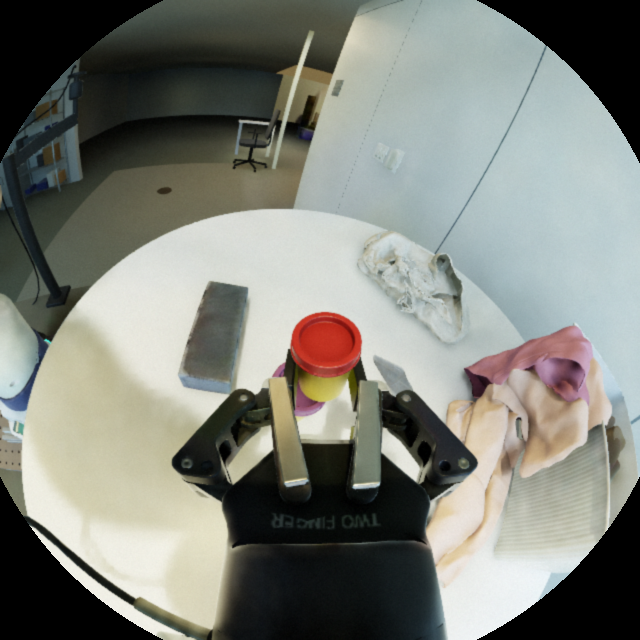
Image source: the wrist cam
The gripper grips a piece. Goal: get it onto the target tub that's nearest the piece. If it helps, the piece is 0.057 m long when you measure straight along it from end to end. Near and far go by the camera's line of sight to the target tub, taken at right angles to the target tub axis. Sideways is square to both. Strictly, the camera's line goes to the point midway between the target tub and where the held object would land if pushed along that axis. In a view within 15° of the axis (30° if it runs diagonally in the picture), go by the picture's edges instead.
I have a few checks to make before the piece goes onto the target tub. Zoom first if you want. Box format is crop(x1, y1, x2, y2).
crop(250, 310, 410, 470)
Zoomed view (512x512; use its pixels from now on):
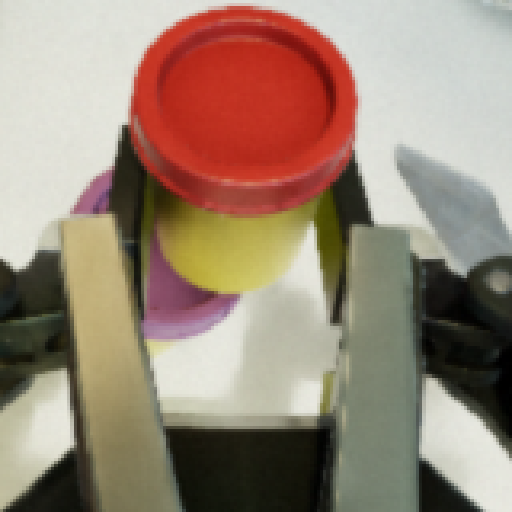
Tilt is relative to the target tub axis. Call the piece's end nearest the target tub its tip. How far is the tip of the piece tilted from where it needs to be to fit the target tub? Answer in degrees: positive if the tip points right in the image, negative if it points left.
+13°
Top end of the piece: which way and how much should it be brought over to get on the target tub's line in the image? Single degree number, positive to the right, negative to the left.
13°
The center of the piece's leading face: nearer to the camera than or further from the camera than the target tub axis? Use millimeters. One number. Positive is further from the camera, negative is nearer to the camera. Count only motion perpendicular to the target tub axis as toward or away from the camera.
7.3
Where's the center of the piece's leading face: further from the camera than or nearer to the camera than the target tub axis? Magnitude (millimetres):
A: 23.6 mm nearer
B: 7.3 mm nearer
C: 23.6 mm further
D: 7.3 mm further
D
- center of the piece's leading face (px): (230, 227)
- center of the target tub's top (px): (165, 236)
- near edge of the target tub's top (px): (117, 311)
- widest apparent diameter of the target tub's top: 189 px
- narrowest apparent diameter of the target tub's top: 165 px
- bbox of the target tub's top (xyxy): [70, 155, 255, 326]
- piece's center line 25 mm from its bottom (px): (236, 175)
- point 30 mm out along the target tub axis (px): (195, 181)
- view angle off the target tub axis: 27 deg
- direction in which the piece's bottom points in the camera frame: [-0.04, 0.66, 0.75]
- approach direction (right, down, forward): [-0.28, 0.62, 0.74]
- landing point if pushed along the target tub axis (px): (221, 241)
